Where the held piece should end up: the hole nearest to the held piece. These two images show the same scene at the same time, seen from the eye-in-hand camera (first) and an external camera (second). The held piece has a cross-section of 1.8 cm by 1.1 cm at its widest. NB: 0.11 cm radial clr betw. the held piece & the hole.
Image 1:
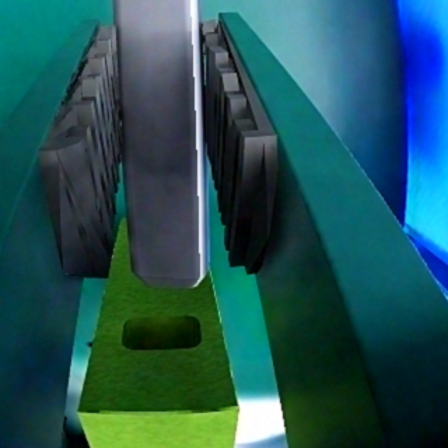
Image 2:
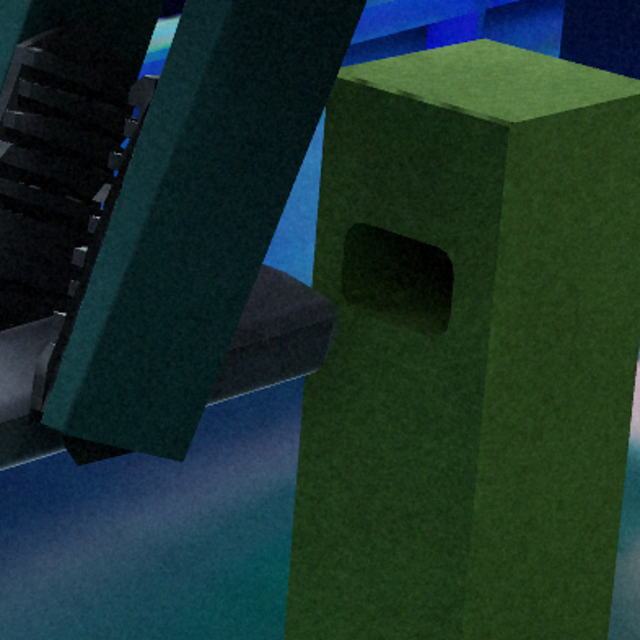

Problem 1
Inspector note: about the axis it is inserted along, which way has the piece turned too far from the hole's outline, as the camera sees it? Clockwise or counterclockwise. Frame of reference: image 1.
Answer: clockwise
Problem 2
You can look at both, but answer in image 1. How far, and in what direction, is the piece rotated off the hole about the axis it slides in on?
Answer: 11 degrees clockwise
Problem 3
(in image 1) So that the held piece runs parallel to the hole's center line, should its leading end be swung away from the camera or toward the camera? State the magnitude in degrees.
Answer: away, 1°
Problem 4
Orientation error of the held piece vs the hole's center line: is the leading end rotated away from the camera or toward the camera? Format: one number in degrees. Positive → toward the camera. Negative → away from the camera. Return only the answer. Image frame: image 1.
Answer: +1
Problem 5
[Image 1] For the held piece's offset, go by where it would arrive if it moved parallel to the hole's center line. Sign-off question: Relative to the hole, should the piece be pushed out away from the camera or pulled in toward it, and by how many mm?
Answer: In toward the camera, 2.1 mm
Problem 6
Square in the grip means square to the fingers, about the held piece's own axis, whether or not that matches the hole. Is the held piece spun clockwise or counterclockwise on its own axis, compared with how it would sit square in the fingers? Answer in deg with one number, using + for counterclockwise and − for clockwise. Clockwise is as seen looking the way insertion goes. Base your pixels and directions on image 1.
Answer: -10
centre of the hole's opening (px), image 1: [161, 332]
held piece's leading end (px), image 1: [171, 278]
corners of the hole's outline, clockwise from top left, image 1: [124, 317], [198, 314], [203, 347], [120, 349]
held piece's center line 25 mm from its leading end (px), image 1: [166, 184]
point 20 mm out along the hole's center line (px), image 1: [157, 272]
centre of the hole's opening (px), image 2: [396, 279]
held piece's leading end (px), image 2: [299, 310]
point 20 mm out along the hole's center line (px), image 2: [301, 305]
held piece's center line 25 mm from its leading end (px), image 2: [174, 347]
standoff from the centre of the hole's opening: 16.5 mm
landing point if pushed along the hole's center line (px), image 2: [377, 288]
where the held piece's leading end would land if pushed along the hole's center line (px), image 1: [173, 326]
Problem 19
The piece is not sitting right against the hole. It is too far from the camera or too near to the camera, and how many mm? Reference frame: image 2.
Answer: Too far from the camera, by 3.9 mm.
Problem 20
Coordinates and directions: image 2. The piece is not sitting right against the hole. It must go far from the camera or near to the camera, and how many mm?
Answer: Near to the camera, by 3.9 mm.
